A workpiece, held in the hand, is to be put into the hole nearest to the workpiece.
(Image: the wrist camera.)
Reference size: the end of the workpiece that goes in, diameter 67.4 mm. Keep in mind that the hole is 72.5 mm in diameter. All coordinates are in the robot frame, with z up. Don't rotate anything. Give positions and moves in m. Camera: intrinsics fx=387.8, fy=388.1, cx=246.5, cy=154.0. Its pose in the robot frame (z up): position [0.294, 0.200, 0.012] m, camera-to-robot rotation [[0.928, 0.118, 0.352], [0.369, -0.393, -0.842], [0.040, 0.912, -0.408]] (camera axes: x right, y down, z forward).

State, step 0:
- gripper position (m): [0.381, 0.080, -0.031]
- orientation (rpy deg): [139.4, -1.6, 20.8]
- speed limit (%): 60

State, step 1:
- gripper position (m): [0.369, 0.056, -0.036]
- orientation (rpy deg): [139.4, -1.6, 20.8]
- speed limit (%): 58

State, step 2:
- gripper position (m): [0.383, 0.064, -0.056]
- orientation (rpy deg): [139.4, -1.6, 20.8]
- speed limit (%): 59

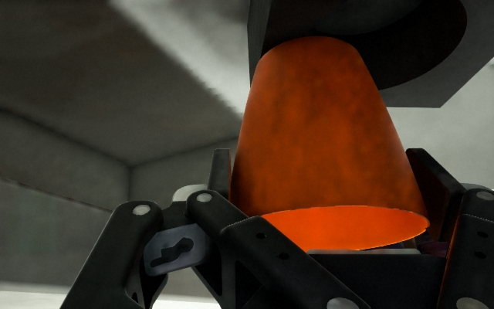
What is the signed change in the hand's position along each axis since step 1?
[0.014, 0.008, -0.020]

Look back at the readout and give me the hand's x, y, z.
[0.383, 0.064, -0.056]

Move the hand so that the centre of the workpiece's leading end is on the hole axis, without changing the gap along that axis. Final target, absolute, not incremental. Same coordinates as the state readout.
[0.408, 0.086, -0.056]

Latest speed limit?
59%
